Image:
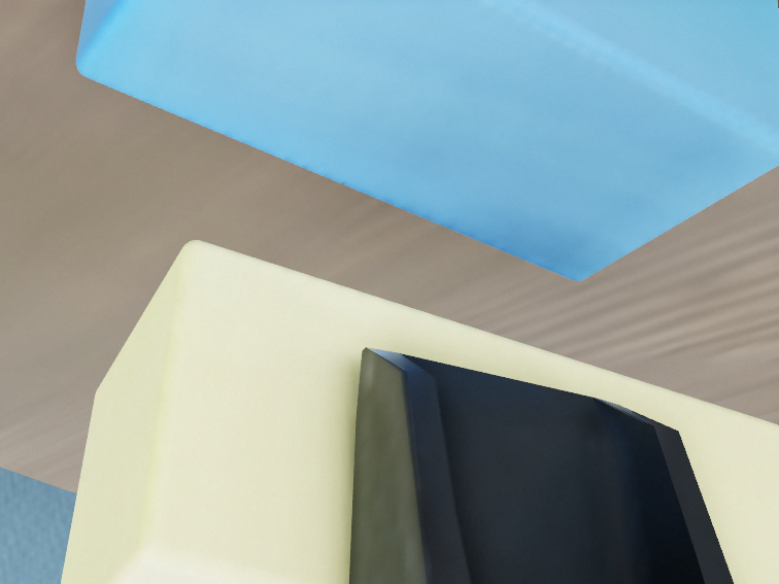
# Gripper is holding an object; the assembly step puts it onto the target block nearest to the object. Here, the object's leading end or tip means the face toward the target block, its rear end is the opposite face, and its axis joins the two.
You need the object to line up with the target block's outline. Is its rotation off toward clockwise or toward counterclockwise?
It's off toward counterclockwise.
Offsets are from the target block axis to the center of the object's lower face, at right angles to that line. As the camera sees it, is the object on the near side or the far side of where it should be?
the far side
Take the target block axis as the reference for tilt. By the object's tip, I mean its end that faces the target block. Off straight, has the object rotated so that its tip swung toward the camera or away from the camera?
Away from the camera
